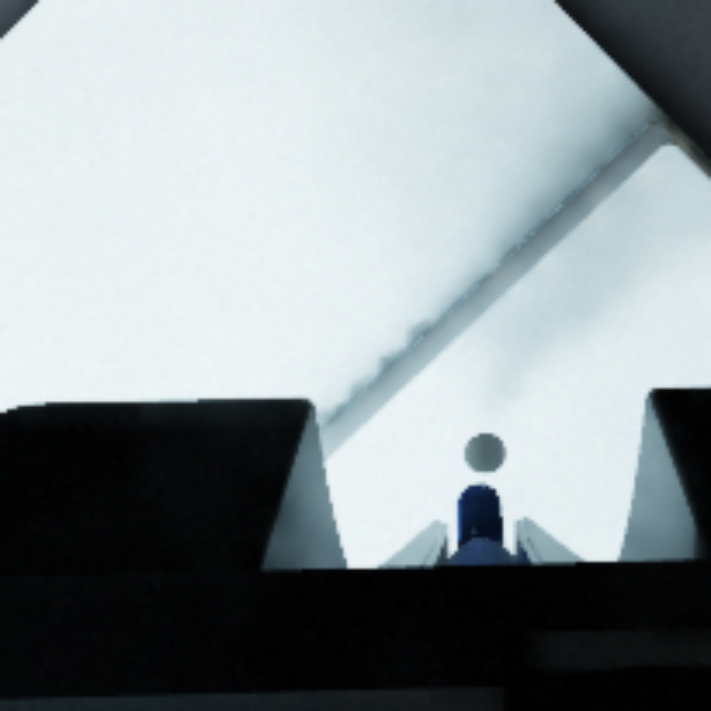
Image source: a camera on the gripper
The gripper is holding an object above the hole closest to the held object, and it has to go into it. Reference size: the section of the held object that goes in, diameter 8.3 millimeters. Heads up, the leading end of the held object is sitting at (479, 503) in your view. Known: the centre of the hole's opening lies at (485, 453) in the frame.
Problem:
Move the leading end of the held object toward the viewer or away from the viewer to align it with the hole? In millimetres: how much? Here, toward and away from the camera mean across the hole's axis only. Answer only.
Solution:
away, 3.6 mm
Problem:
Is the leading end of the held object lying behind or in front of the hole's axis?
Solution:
in front
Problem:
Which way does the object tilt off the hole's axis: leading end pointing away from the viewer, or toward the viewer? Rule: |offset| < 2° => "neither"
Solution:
away
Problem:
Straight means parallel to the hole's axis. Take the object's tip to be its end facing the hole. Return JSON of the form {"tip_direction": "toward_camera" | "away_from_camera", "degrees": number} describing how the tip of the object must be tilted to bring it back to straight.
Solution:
{"tip_direction": "toward_camera", "degrees": 9}
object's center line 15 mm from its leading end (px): (481, 555)
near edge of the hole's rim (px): (484, 433)
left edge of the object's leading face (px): (457, 504)
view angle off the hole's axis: 36°
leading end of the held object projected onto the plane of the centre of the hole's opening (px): (477, 438)
